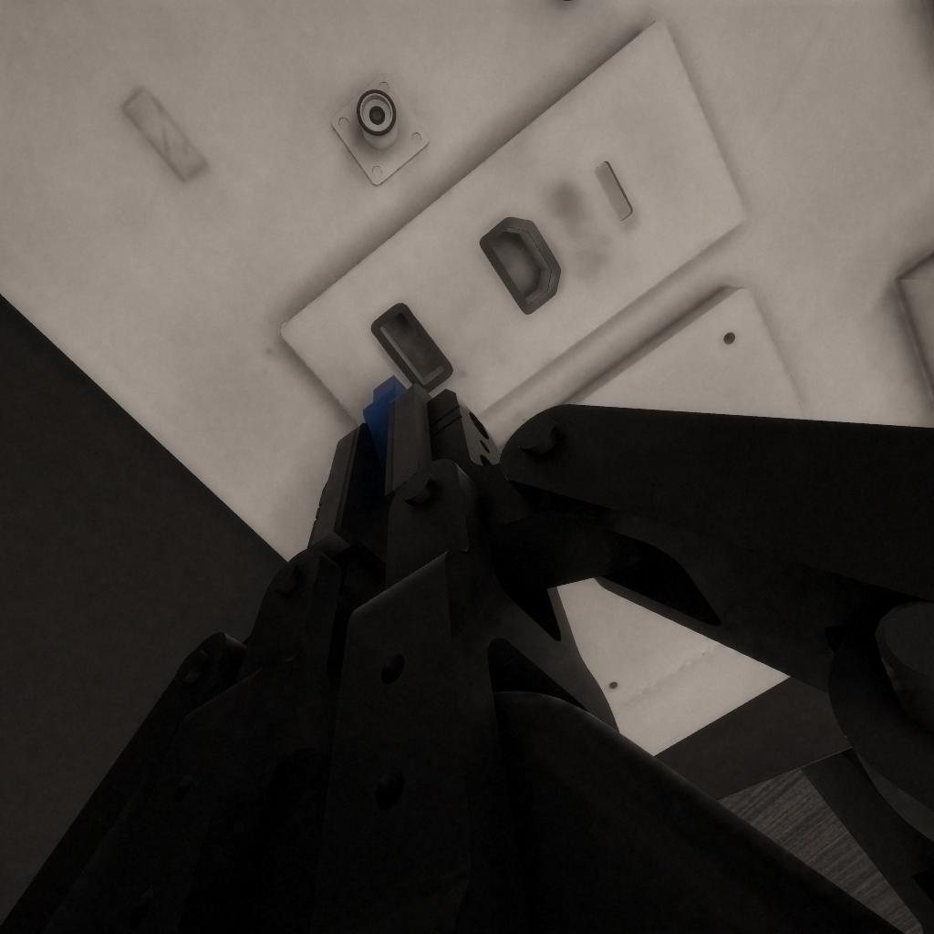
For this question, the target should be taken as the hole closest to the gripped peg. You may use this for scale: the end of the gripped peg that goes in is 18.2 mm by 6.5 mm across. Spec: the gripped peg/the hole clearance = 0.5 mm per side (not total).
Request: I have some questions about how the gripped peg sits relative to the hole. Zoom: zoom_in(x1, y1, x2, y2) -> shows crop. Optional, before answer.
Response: zoom_in(280, 280, 500, 500)
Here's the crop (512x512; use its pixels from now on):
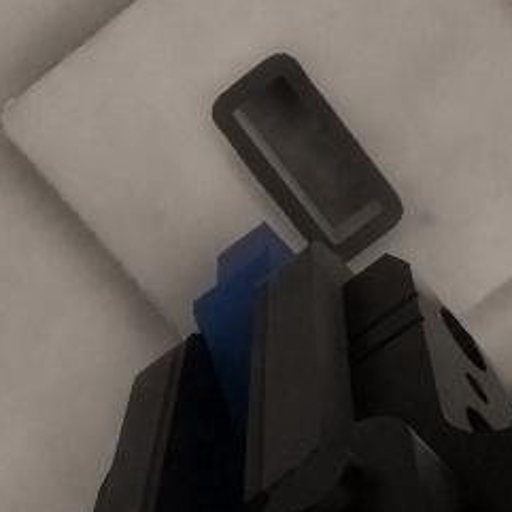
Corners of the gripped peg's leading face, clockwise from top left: (217, 255), (264, 220), (370, 334), (325, 365)
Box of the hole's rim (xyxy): [229, 72, 385, 248]
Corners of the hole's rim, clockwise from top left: (229, 113), (282, 72), (385, 210), (335, 248)
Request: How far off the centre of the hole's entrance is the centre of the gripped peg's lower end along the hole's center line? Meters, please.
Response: Hard to tell from nearly end-on: about 0.0010 to 0.0160 m. A side view would settle it.
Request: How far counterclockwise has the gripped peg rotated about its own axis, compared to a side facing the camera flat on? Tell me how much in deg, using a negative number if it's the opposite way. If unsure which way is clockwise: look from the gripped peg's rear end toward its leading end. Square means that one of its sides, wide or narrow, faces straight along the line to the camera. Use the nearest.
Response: 35.5
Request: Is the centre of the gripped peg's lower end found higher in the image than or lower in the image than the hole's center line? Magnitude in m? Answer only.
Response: Lower, 0.0121 m
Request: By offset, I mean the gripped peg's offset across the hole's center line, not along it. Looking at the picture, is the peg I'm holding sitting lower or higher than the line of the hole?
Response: lower
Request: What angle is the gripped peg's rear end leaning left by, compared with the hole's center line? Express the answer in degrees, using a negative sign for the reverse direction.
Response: -2.1
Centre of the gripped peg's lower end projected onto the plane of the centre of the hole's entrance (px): (297, 266)
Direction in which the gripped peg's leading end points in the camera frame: [-0.14, -0.59, 0.79]
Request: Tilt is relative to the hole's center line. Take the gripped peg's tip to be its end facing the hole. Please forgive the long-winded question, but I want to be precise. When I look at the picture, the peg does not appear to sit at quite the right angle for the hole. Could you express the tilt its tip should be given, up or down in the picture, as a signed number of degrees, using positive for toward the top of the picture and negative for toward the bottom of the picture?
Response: -14.9°
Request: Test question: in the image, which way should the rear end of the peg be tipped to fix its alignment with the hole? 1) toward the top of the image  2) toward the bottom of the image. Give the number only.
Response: 1
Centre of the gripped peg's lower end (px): (296, 296)
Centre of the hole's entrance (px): (309, 163)
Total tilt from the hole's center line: 15.1°
